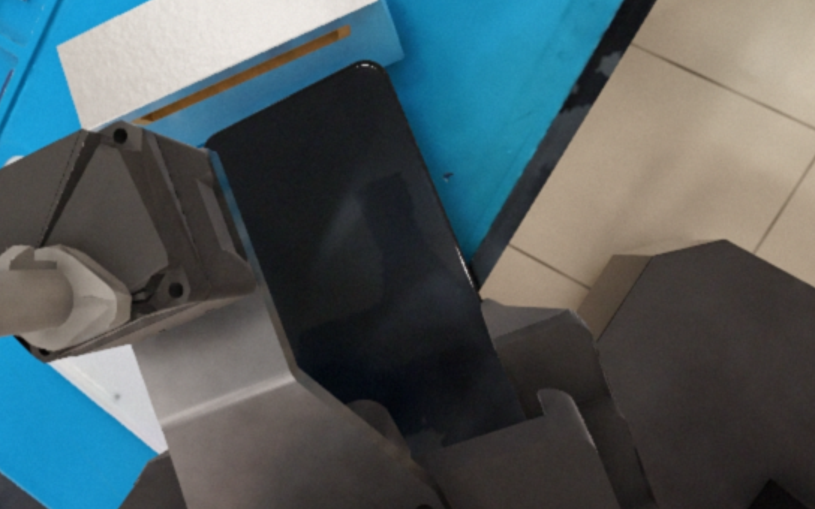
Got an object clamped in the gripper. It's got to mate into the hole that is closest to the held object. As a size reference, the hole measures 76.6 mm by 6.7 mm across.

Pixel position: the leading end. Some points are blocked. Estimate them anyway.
(285, 98)
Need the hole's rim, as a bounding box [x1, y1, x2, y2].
[140, 29, 343, 121]
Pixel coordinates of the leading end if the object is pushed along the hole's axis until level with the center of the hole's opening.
(277, 75)
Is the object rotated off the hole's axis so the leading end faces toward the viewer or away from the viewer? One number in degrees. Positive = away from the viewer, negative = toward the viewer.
-6
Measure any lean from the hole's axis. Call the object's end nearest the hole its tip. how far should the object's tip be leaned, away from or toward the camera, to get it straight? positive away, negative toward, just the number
+6°
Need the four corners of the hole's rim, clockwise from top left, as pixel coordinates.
(140, 117), (338, 29), (343, 37), (152, 121)
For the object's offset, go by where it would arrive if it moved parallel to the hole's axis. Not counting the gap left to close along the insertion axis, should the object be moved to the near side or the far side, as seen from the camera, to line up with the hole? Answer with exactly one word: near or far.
near
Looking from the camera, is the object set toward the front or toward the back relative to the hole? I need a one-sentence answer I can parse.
It is set toward the back.
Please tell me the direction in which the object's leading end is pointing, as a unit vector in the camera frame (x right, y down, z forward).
[-0.39, -0.92, -0.07]
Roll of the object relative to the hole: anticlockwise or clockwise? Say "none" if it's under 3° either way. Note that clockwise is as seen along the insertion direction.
none
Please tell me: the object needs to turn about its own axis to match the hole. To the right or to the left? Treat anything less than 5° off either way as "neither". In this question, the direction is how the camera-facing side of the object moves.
neither
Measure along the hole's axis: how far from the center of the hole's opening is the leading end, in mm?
8.7 mm
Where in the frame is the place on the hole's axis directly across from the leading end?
(246, 102)
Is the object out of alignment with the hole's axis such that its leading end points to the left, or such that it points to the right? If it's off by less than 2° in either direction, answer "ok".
Left
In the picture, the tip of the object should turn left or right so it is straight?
right
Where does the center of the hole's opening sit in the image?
(238, 78)
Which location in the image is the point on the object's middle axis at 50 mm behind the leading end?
(340, 228)
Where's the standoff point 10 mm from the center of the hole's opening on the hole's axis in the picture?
(247, 106)
